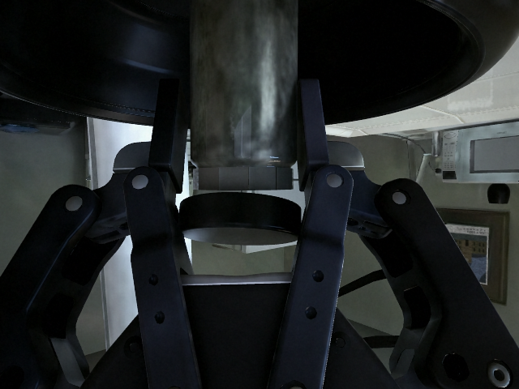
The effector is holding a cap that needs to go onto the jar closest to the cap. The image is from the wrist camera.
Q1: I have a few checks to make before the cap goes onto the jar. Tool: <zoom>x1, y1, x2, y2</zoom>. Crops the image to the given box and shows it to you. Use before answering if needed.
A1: <zoom>100, 130, 300, 330</zoom>
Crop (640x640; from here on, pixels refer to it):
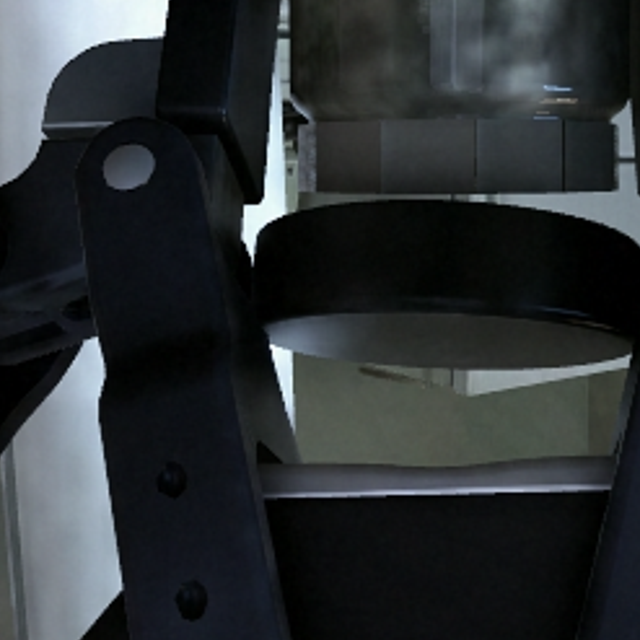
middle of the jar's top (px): (461, 190)
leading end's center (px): (451, 251)
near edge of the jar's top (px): (462, 194)
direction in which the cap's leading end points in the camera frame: [0.03, -0.96, 0.27]
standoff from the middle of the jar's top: 7 mm
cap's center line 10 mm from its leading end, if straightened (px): (451, 336)
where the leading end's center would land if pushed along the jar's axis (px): (451, 191)

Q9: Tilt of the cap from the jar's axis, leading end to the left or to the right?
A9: right

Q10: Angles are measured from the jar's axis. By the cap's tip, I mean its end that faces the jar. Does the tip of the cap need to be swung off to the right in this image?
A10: No.

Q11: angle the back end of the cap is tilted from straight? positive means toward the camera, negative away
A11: +18°

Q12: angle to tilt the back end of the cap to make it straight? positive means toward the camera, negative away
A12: -18°
